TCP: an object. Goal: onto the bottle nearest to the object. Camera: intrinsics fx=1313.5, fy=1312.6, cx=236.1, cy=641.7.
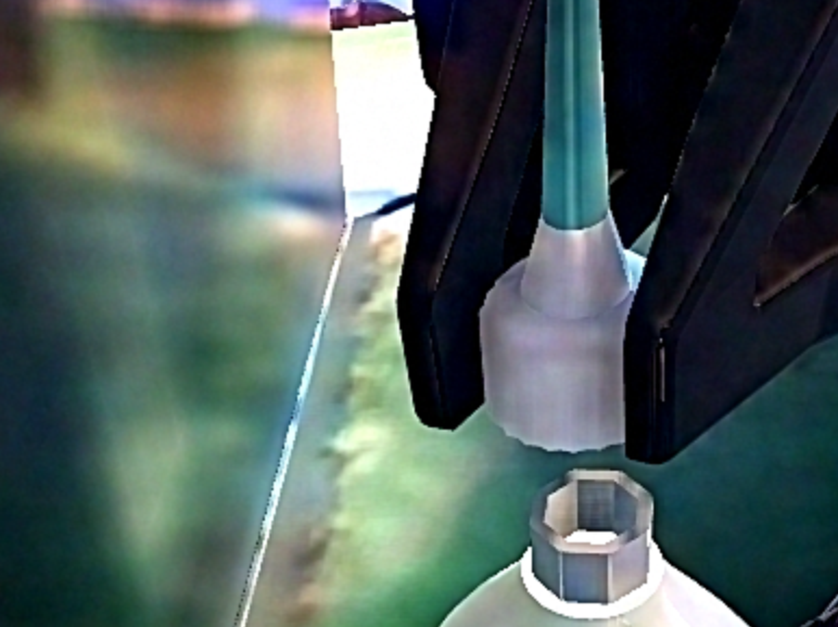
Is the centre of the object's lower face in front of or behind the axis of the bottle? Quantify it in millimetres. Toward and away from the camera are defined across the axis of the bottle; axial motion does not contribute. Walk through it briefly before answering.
Bottom at (577, 392), bottle at (591, 510)
Gap along the axis ≈ 17.4 mm
Pushed straight on, it lands at (579, 528)
Its miss has a component of 17.5 px toward the viewer
Scale that way ≈ 7.19 px/mm
Offset = 17.5 / 7.19 = 2.4 mm
So: In front, 2.4 mm
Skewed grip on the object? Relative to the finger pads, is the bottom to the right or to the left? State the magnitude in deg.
Left, 1°
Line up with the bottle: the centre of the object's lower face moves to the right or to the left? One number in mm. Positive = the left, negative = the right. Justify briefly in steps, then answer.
Bottom at (577, 392), bottle at (591, 510)
Gap along the axis ≈ 17.4 mm
Pushed straight on, it lands at (579, 528)
Its miss has a component of 11.4 px to the left
Scale that way ≈ 10.37 px/mm
Offset = 11.4 / 10.37 = 1.1 mm
So: -1.1
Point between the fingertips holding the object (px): (527, 390)
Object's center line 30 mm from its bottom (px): (573, 72)
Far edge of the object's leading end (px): (576, 335)
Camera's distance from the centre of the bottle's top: 13.7 cm
